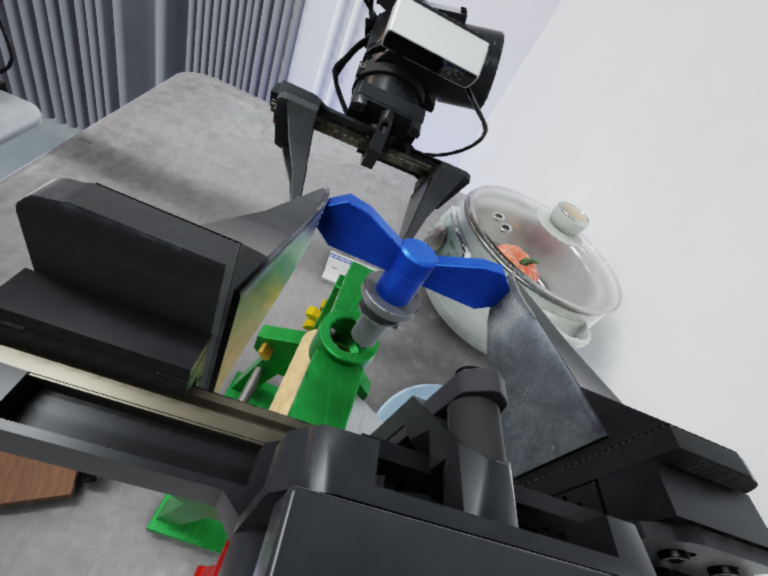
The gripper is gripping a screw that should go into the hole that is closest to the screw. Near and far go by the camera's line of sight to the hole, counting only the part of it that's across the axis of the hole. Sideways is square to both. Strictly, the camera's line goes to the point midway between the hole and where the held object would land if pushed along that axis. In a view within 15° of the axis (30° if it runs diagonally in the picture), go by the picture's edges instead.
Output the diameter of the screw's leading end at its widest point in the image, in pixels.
27 px
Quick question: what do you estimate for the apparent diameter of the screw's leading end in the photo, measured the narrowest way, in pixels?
20 px
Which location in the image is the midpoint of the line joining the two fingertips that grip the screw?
x=416, y=243
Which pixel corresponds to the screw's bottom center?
x=362, y=338
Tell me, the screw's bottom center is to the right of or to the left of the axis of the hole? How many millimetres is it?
Right, 6 mm
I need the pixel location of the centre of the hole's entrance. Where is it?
x=350, y=334
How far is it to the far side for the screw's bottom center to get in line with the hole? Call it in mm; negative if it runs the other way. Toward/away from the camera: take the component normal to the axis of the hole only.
+7
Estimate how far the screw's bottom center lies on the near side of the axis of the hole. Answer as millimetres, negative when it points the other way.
+7
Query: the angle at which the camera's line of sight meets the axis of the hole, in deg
40°
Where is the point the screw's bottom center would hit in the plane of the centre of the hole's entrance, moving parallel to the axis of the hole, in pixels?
x=354, y=351
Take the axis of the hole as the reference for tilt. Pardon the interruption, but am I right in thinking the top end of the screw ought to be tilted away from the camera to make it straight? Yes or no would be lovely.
No
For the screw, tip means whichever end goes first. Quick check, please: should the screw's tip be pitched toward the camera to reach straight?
No
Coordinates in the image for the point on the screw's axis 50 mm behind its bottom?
x=417, y=255
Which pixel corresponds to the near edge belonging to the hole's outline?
x=341, y=348
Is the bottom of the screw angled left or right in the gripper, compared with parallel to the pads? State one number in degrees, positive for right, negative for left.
+1
